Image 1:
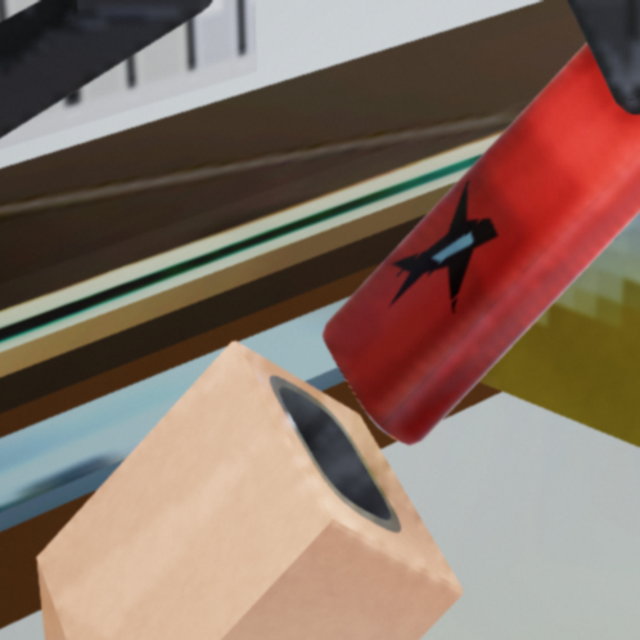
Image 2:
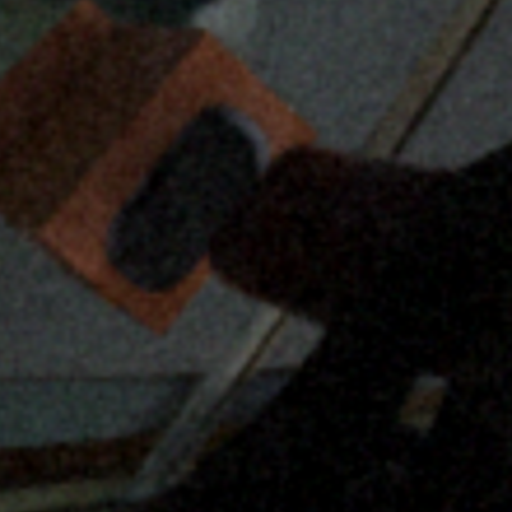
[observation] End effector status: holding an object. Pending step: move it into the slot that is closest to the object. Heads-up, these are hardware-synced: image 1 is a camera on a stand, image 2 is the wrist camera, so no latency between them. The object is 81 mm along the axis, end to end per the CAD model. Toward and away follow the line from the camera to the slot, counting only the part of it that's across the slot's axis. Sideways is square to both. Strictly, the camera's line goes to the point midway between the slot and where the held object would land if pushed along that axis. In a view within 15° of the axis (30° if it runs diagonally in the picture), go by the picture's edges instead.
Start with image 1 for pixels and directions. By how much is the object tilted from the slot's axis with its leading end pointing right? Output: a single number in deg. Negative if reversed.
0

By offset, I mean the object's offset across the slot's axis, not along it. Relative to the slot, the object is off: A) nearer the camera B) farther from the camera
A

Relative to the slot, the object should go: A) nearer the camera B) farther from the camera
B
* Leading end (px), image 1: (363, 391)
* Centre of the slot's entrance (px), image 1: (334, 452)
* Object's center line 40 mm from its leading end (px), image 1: (577, 163)
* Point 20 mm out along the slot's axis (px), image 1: (435, 343)
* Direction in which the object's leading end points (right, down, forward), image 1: [-0.68, 0.71, 0.16]
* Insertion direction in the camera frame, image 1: [-0.68, 0.72, 0.16]
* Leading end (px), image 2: (264, 215)
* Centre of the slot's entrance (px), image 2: (189, 198)
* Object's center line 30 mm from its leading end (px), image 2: (368, 246)
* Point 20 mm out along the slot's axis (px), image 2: (244, 218)
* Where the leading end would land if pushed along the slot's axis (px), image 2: (235, 205)
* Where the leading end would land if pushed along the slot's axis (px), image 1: (309, 449)
